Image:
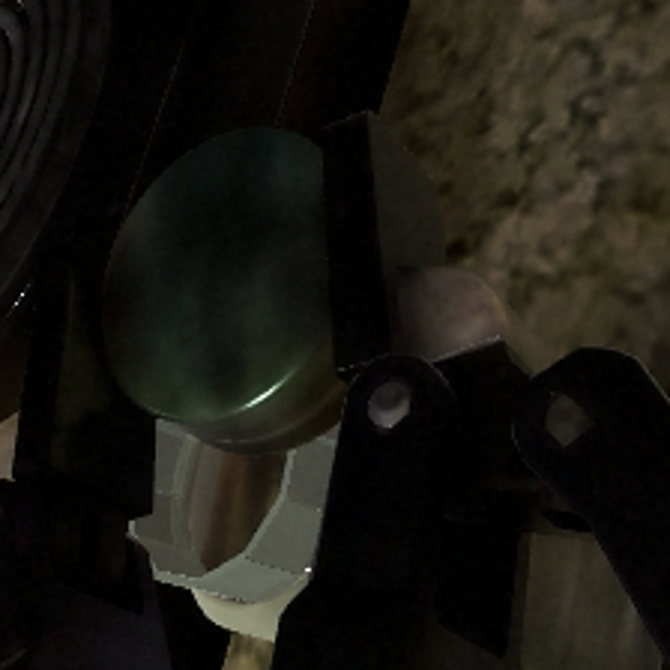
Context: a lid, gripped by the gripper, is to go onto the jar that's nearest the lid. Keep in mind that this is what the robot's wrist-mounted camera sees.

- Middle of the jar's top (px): [206, 456]
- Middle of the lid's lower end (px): [275, 305]
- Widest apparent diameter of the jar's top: 258 px
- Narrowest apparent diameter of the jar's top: 159 px
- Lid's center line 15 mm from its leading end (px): [218, 268]
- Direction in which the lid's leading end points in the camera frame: [0.54, 0.43, 0.72]
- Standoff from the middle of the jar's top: 6 mm
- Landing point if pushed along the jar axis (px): [304, 319]
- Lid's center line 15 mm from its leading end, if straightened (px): [202, 268]

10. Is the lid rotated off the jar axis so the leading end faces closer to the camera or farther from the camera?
Farther

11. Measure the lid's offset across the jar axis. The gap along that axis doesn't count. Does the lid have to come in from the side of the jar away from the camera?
No

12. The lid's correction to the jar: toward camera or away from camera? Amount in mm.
Away from camera, 9 mm.

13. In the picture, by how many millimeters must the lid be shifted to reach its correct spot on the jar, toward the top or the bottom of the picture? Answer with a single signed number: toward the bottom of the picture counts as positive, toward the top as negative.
+25 mm

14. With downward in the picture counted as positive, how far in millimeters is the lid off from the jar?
-25 mm
